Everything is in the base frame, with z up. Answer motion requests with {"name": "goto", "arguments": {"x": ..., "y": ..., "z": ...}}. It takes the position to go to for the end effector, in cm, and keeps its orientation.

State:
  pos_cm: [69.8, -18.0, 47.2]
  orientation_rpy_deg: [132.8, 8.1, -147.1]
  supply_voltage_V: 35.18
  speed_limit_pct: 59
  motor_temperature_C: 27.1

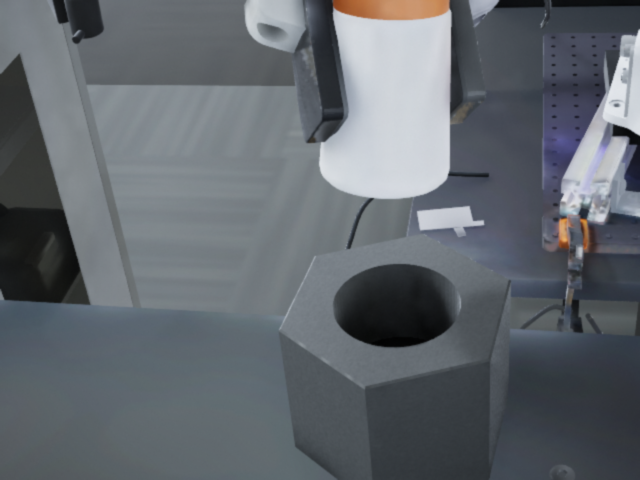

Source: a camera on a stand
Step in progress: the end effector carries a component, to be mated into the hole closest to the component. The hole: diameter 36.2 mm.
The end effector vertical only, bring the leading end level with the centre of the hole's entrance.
{"name": "goto", "arguments": {"x": 69.8, "y": -18.0, "z": 43.5}}
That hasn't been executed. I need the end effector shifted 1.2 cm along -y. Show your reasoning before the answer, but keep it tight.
Now at [69.8, -18.0, 47.2]
Move by [0.0, -1.2, 0.0]
x: 69.8 + 0.0 = 69.8
y: -18.0 - 1.2 = -19.2
z: 47.2 + 0.0 = 47.2
Answer: {"name": "goto", "arguments": {"x": 69.8, "y": -19.2, "z": 47.2}}
